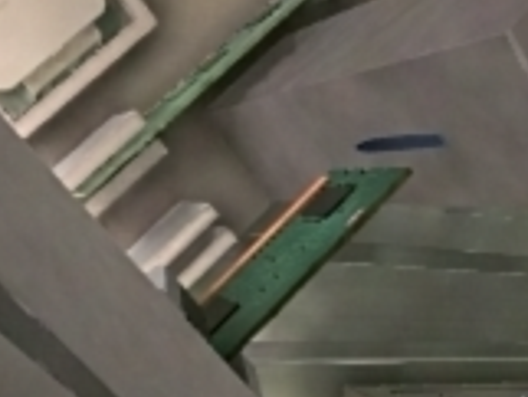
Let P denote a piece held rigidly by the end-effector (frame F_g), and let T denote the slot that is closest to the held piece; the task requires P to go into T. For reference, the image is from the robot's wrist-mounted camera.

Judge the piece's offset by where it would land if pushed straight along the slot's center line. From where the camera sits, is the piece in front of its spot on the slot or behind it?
in front

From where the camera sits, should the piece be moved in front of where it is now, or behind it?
behind

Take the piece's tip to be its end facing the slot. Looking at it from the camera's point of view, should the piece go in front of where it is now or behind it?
behind
